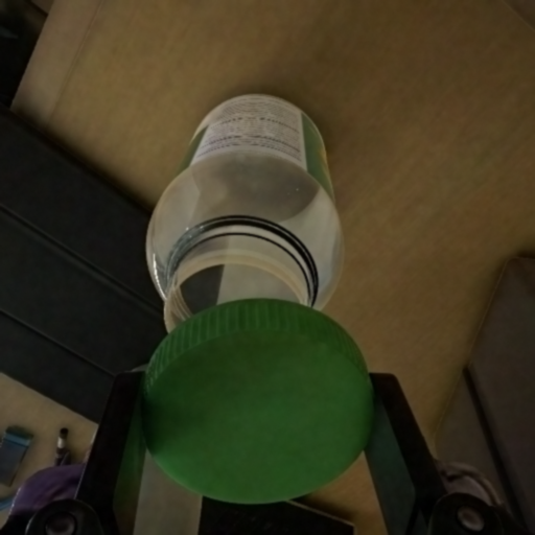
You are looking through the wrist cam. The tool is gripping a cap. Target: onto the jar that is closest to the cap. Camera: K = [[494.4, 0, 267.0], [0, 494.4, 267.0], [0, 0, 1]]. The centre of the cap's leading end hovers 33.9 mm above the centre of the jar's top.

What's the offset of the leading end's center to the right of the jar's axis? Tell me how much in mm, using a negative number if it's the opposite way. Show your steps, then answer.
Leading end at (257, 393), jar at (236, 322)
Gap along the axis ≈ 33.9 mm
Pushed straight on, it lands at (262, 316)
Its miss has a component of 25.7 px to the right
Scale that way ≈ 3.06 px/mm
Offset = 25.7 / 3.06 = 8.4 mm
Final answer: +8.4
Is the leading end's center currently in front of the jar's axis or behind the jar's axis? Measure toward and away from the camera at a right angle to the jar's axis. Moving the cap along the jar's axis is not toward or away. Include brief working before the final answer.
Leading end at (257, 393), jar at (236, 322)
Gap along the axis ≈ 33.9 mm
Pushed straight on, it lands at (262, 316)
Its miss has a component of 8.4 px toward the viewer
Scale that way ≈ 2.43 px/mm
Offset = 8.4 / 2.43 = 3.5 mm
Final answer: In front
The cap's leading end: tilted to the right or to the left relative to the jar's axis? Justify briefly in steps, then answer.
Leading end at (257, 393)
10 mm back along its center line: (259, 421)
If it were straight, that would be at (255, 423)
The difference has a component of 3.2 px to the right
At about 4.01 px/mm, that's 3.2 / 4.01 = 0.8 mm
Its tail end leans asin(0.8 / 10) = 5° that way, so its leading end points to the left
Final answer: Left
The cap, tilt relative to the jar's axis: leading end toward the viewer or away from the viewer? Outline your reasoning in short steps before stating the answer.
If it were straight, the cap would be seen about 46° from end-on
It's seen about 42° from end-on
Its tail end leans 46 - 42 = 4° toward the viewer, so its leading end points away from the viewer
Final answer: Away
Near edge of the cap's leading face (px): (268, 298)
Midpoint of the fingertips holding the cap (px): (258, 385)
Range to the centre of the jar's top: 16.4 cm
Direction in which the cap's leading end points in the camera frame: [-0.06, -0.46, 0.89]
